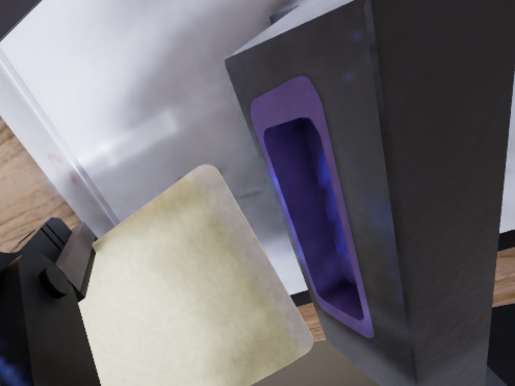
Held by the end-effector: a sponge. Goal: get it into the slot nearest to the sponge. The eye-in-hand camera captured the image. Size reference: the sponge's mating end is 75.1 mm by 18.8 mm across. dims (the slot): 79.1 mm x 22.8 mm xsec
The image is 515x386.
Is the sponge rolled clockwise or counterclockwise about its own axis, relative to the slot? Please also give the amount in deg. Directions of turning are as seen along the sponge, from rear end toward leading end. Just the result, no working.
7.0 degrees counterclockwise

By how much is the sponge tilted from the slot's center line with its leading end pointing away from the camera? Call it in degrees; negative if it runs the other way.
-4.4

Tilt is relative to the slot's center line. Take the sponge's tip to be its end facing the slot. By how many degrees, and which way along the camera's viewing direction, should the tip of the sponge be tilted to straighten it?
4.4° away from the camera

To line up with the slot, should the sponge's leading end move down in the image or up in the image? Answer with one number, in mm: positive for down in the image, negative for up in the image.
2

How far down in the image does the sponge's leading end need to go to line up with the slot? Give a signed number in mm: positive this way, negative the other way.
2

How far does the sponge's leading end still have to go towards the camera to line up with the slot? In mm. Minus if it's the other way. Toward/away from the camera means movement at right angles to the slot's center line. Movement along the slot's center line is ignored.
-6

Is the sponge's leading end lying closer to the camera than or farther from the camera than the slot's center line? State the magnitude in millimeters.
6 mm closer
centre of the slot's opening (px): (317, 234)
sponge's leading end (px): (265, 260)
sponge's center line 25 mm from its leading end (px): (197, 304)
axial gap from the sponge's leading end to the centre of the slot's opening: 19 mm
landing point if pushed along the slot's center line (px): (321, 225)
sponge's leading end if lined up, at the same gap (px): (264, 268)
